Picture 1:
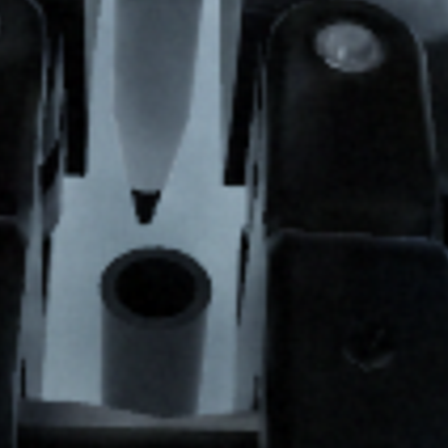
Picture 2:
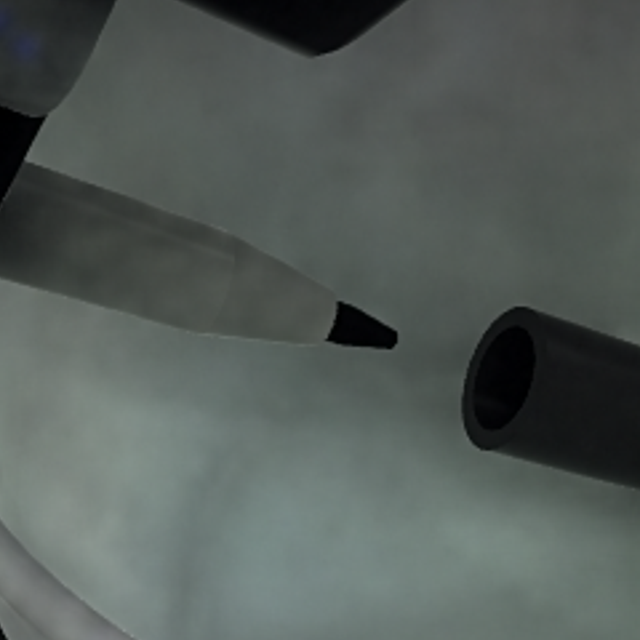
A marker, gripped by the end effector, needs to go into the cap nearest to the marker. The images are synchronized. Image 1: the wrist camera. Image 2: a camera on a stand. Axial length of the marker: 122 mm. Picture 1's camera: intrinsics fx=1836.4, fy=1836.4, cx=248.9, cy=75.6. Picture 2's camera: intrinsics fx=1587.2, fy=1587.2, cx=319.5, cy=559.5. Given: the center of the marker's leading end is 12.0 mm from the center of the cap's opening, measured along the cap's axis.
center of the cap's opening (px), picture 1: (155, 287)
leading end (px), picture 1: (144, 223)
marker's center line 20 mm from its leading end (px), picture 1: (153, 86)
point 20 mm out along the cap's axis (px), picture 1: (162, 161)
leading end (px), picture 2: (398, 341)
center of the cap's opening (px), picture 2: (503, 378)
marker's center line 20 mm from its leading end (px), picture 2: (176, 271)
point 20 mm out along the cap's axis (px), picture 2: (301, 317)
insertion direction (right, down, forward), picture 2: [0.87, 0.20, 0.44]
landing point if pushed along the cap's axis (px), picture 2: (517, 378)
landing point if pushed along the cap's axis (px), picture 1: (141, 297)
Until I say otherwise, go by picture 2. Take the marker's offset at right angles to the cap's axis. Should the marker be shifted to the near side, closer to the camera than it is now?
No
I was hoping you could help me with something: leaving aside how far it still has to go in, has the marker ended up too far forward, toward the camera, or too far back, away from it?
forward
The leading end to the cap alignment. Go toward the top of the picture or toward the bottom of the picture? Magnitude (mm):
0 mm
